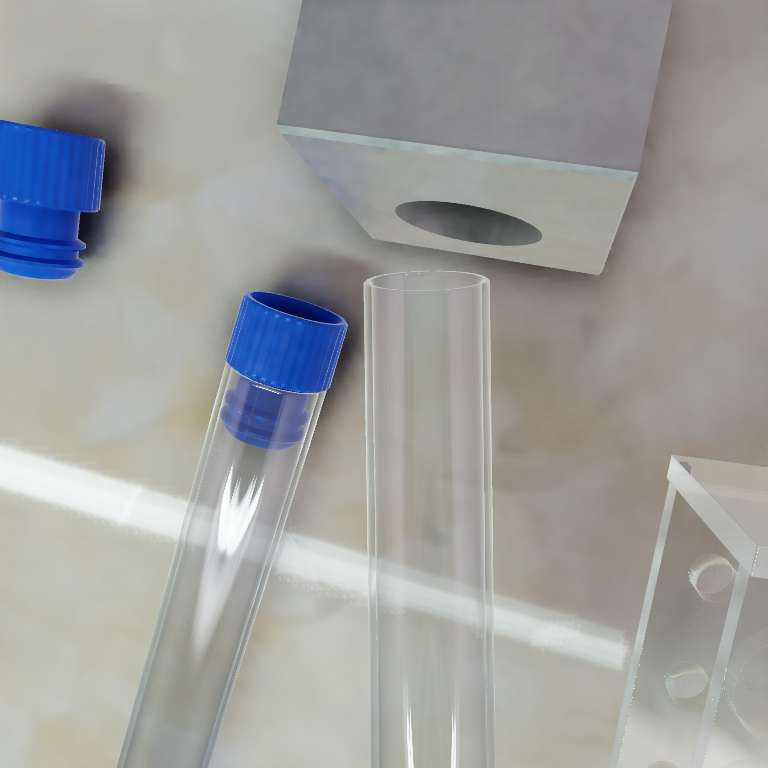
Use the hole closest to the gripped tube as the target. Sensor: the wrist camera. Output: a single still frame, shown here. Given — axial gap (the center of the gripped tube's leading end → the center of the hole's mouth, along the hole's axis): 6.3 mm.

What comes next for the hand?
Swing the gripped tube's tail end 12 degrees to the left, pivoting on its leading end. Shift the gripped tube 3.5 mm to the right and 6.0 mm nearer to the camera. Then slide it straight in.
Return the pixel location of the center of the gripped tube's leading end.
(426, 281)
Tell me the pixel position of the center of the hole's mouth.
(467, 224)
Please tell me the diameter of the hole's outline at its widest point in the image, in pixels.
150
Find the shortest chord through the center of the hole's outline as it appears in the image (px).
36
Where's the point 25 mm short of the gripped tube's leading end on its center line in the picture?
(429, 488)
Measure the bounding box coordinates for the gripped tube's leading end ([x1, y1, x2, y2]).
[363, 270, 489, 291]
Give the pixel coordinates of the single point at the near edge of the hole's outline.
(473, 205)
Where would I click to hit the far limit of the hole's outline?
(463, 240)
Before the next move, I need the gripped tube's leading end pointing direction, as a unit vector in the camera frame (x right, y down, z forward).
[-0.01, -1.00, 0.03]
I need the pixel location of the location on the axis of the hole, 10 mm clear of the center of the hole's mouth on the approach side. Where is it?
(450, 311)
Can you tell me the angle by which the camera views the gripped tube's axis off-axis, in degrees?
81
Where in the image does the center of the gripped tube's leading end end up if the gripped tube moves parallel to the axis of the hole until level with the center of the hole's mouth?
(436, 230)
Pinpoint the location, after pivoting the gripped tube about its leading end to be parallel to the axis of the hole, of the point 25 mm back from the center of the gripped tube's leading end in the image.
(385, 484)
